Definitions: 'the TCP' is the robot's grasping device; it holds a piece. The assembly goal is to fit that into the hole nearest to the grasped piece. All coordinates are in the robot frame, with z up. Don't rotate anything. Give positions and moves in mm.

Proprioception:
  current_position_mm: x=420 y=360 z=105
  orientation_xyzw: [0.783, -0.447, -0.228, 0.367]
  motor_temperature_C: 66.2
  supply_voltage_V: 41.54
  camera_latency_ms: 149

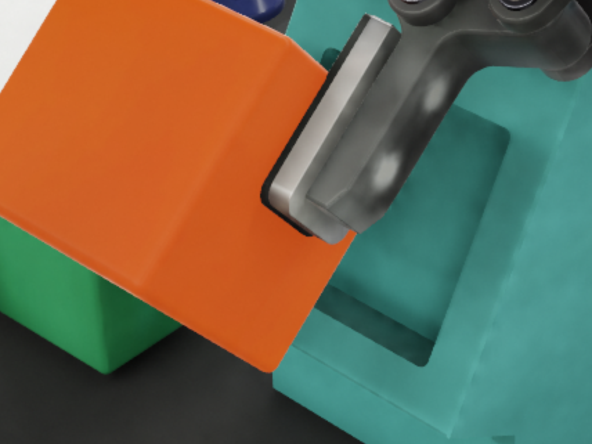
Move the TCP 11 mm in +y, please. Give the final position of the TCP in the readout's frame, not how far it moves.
x=420 y=371 z=105
